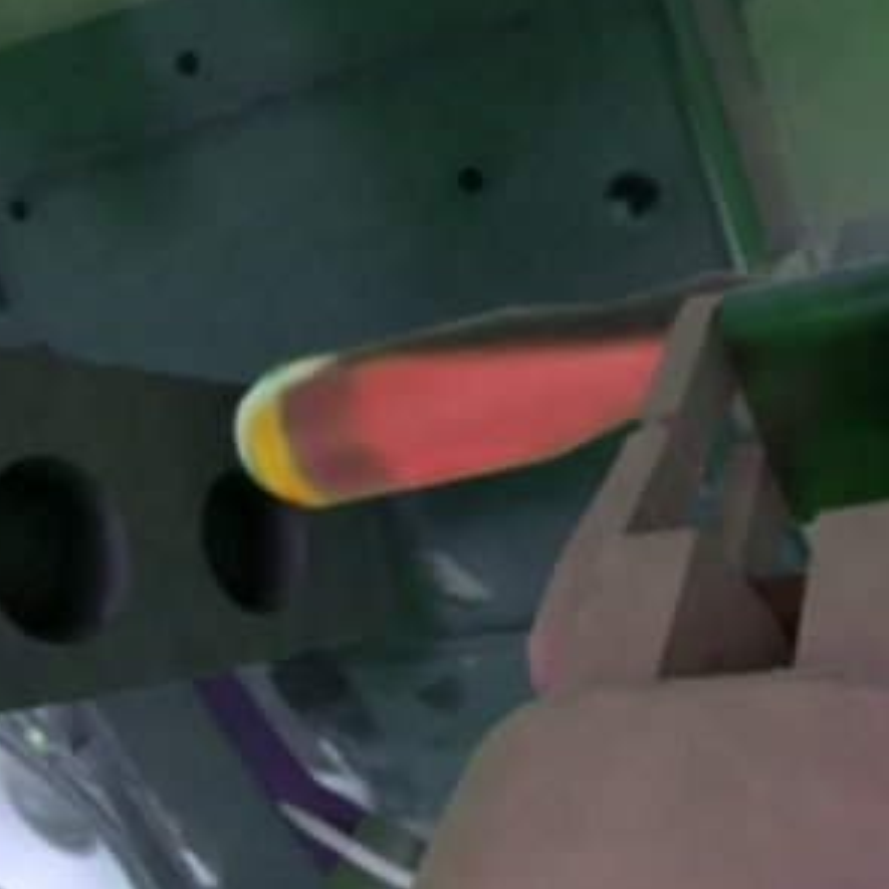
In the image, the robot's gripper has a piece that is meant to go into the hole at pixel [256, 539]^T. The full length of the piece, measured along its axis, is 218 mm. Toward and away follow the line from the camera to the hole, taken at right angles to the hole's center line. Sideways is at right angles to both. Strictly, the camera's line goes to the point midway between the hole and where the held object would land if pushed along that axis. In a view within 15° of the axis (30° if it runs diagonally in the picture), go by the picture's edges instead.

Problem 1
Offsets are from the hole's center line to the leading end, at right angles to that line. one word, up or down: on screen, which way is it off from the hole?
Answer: up
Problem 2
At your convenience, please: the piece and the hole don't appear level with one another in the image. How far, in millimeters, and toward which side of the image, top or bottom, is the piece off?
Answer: Toward the top, 18.7 mm
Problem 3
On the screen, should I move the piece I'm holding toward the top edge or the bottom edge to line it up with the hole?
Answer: bottom
